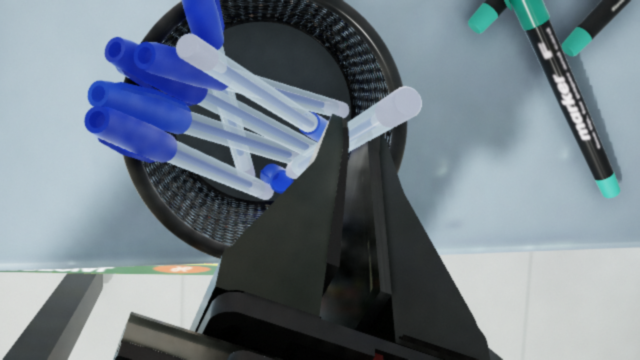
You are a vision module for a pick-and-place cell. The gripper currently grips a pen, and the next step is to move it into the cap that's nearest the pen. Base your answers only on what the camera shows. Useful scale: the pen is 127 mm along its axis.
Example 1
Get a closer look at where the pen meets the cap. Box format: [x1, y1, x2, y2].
[220, 130, 320, 230]
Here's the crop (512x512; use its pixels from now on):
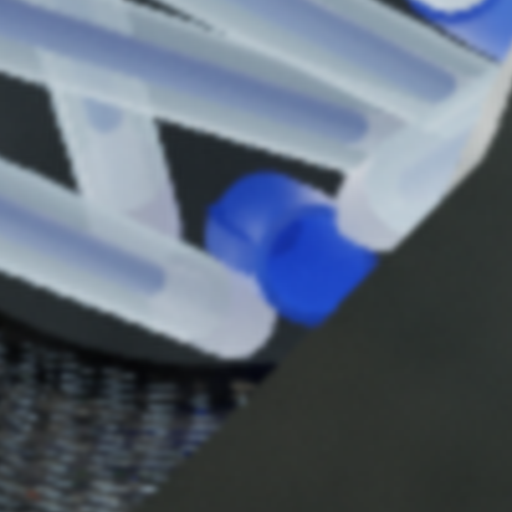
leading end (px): [339, 230]
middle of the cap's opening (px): [316, 264]
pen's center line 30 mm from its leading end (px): [435, 172]
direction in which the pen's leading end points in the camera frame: [-0.26, 0.13, 0.96]

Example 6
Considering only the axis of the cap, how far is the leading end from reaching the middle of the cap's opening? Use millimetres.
Can't tell exactly when looking along the axis: about 0 to 26 mm. A side view would help.
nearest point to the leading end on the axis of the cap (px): [317, 266]
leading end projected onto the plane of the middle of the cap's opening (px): [337, 229]

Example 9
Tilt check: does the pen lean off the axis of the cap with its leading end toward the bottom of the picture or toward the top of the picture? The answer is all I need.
down

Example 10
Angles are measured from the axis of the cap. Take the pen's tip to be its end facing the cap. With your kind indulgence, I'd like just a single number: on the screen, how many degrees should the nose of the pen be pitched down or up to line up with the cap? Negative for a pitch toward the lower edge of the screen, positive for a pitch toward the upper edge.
+13°

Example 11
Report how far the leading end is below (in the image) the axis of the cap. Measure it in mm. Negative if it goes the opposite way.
-3

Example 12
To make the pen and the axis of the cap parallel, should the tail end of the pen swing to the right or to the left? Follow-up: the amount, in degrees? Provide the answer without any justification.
left, 6 degrees

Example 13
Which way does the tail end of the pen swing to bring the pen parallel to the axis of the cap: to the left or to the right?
left

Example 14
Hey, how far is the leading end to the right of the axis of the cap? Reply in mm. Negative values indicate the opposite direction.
2
